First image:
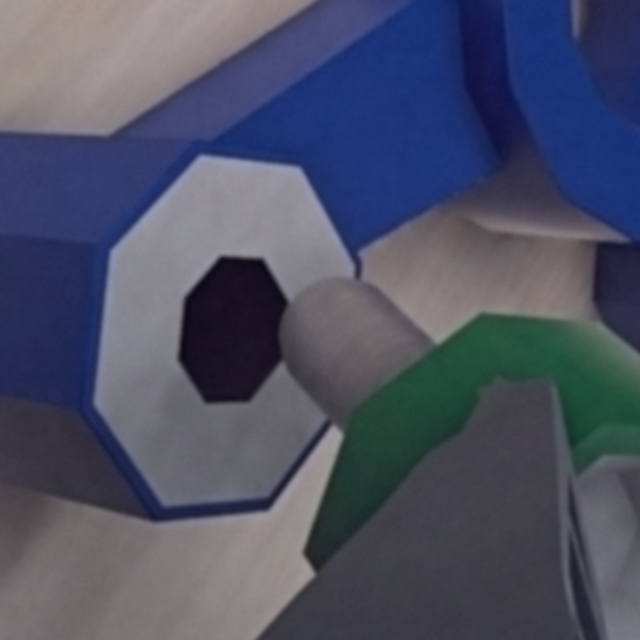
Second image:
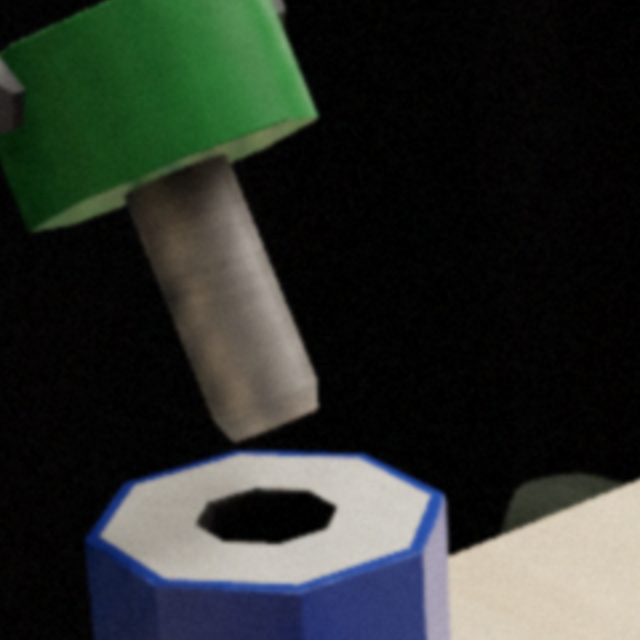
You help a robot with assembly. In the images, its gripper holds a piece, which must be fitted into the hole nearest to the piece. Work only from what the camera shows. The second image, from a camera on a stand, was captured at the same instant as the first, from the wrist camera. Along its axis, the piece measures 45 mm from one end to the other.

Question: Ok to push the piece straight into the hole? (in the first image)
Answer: No. Swing the piece's back end 23° up in the image and 13° farther from the camera, pivoting on its leading end. Shift the piece 2 mm down in the image and 1 mm closer to the camera. Then slide it straight in.
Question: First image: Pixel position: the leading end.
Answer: [324, 320]
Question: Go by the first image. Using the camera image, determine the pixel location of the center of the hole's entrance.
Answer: [234, 329]
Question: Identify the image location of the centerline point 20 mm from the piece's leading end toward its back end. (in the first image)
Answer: [429, 430]
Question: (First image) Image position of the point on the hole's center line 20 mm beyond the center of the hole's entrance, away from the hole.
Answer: [386, 351]
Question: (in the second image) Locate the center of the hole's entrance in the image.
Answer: [266, 515]
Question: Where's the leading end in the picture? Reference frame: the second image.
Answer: [275, 425]
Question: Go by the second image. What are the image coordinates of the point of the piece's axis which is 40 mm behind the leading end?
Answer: [131, 67]
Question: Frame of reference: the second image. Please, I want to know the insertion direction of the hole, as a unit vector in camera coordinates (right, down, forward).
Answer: [0.06, 0.93, 0.37]
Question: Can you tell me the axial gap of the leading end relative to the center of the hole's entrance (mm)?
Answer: 11 mm
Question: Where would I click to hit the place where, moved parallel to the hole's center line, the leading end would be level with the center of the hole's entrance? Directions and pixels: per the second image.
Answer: [281, 520]
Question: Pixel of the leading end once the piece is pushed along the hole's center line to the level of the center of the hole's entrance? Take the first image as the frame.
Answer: [245, 310]
